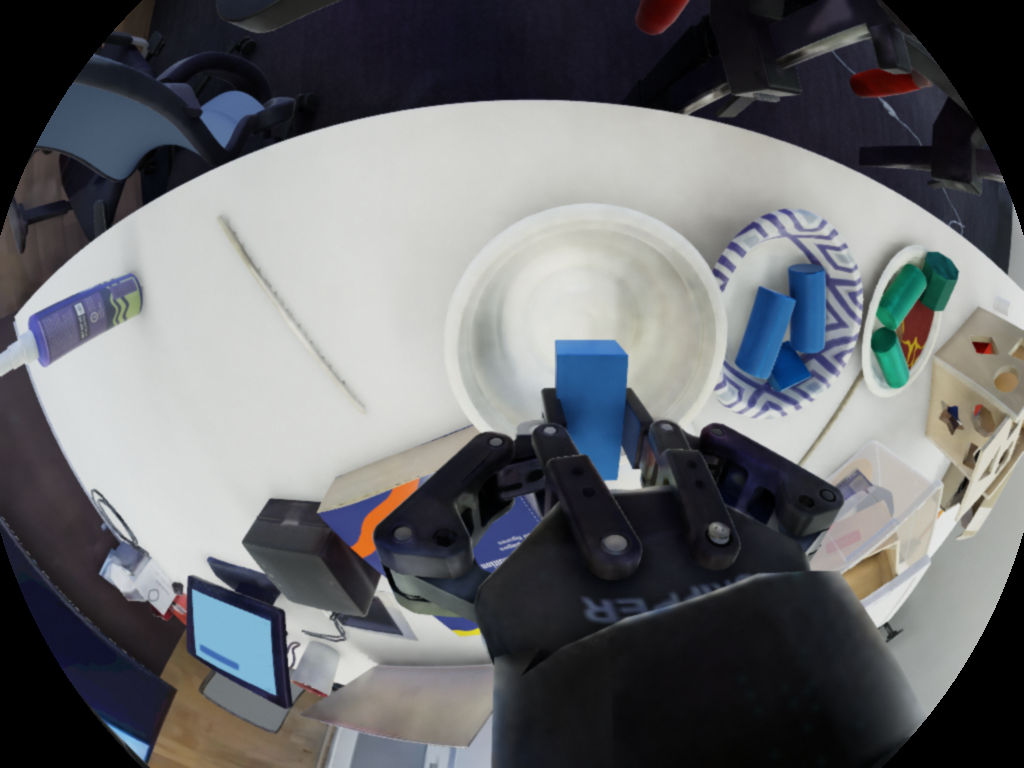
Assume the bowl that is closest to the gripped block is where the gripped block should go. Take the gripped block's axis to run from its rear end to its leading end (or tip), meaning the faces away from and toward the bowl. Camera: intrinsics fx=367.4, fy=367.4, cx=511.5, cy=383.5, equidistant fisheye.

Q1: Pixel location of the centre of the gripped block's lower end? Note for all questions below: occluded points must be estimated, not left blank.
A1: (583, 398)

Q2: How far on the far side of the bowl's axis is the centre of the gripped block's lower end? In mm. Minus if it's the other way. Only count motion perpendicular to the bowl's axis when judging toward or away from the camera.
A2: 14.1

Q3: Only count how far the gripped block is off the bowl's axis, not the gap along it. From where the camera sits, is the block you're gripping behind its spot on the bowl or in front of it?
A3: Behind

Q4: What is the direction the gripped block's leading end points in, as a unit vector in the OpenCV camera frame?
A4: [0.09, -0.32, 0.94]

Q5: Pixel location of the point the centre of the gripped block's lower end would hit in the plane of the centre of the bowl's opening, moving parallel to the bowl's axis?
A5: (580, 385)

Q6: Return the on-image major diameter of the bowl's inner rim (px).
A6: 259

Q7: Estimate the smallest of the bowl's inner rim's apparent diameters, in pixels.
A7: 239

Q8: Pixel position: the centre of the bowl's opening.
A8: (591, 357)

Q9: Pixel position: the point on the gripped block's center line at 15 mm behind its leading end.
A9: (586, 409)

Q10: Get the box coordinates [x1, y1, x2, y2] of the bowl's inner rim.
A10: [459, 221, 713, 462]

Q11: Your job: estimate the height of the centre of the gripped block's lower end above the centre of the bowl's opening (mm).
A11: 14.1

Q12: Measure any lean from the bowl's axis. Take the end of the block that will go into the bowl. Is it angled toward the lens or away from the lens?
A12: Away from the lens

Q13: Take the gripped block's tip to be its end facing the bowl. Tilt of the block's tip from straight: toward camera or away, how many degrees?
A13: Away, 8°

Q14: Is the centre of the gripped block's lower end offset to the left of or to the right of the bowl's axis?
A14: Left

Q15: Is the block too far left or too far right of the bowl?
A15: left
